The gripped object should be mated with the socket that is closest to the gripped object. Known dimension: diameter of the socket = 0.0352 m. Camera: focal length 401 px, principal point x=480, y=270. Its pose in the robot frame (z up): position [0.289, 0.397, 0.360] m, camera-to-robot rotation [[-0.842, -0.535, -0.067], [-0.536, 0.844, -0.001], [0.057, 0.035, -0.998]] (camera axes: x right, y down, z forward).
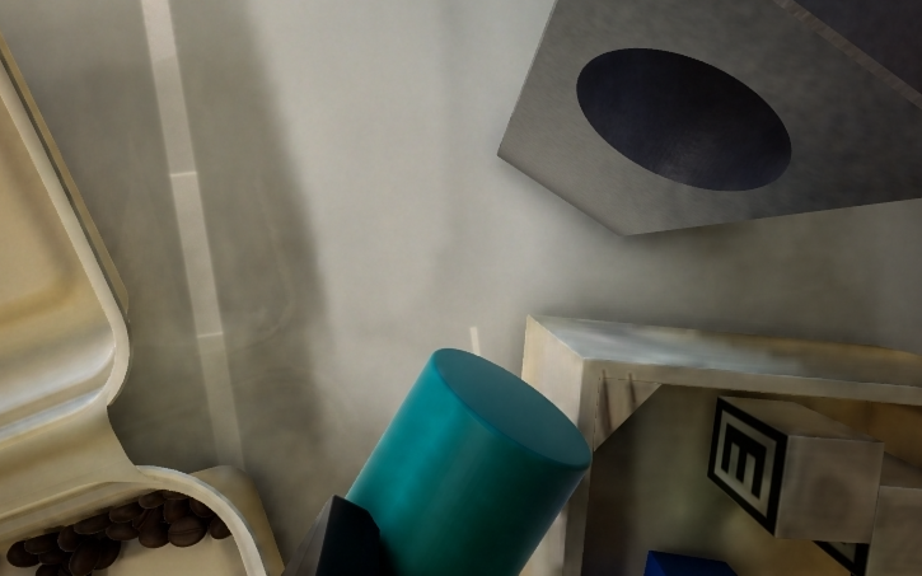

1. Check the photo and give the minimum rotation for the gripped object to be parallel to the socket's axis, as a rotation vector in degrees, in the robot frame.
[4, 0, -2]
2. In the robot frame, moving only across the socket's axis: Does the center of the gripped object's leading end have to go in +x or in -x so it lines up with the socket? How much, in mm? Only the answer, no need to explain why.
+x, 1.1 mm
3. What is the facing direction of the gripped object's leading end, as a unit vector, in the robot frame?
[0.03, -1.00, 0.07]
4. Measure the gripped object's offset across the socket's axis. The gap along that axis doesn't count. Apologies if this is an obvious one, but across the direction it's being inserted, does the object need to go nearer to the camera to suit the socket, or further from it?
further
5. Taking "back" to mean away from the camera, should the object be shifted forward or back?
back
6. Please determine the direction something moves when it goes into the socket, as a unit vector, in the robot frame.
[0.00, -1.00, 0.00]
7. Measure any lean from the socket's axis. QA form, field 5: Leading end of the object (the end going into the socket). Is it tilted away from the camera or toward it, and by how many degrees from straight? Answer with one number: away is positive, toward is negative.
-4°
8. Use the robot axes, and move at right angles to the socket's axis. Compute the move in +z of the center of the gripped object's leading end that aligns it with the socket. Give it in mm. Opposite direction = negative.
-2.1
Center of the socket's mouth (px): x=669, y=130
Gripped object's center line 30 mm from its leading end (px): x=418, y=549
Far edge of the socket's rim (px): x=646, y=169
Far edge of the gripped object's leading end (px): x=523, y=379
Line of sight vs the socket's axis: 62°
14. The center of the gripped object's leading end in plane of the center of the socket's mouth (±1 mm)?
No
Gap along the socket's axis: 50.9 mm
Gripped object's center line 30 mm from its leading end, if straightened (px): x=411, y=557
